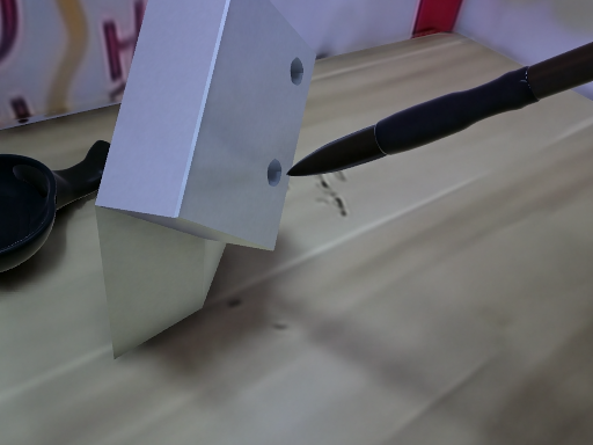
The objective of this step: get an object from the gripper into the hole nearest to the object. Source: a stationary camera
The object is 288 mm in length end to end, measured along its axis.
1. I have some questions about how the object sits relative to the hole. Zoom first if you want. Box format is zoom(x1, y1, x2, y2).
zoom(230, 120, 390, 280)
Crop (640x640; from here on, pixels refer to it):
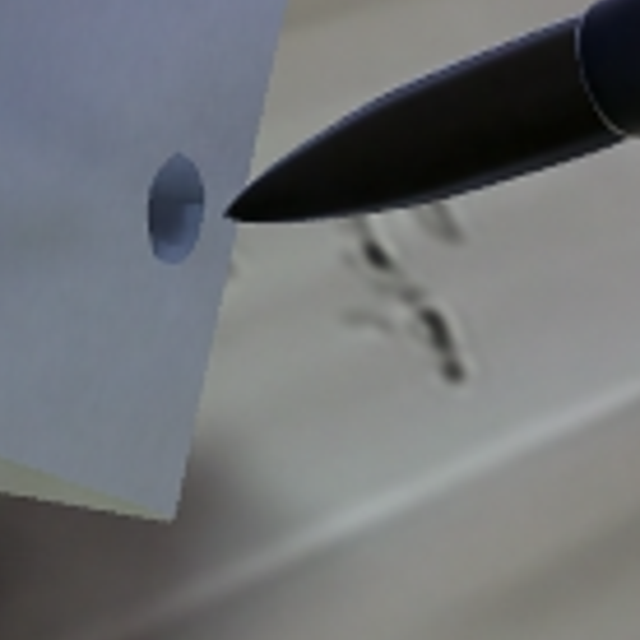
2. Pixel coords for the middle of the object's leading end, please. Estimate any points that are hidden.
(225, 215)
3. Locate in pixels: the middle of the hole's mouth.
(176, 209)
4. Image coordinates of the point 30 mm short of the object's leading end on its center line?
(551, 95)
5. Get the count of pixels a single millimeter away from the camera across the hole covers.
6.7
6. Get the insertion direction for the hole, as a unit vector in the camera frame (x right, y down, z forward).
[-0.87, -0.13, 0.47]
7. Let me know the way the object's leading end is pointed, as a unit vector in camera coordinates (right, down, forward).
[-0.74, 0.21, 0.64]
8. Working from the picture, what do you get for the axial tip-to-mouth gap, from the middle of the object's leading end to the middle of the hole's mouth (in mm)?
4.6 mm
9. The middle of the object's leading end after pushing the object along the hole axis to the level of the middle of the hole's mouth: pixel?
(172, 210)
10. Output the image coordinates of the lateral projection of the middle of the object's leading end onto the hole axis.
(228, 214)
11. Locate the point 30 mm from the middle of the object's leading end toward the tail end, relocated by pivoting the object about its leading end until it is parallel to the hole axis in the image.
(601, 252)
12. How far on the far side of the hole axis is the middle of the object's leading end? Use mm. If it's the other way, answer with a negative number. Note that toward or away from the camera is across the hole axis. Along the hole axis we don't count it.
-0.5
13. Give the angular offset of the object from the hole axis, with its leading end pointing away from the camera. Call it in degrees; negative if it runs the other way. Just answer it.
13
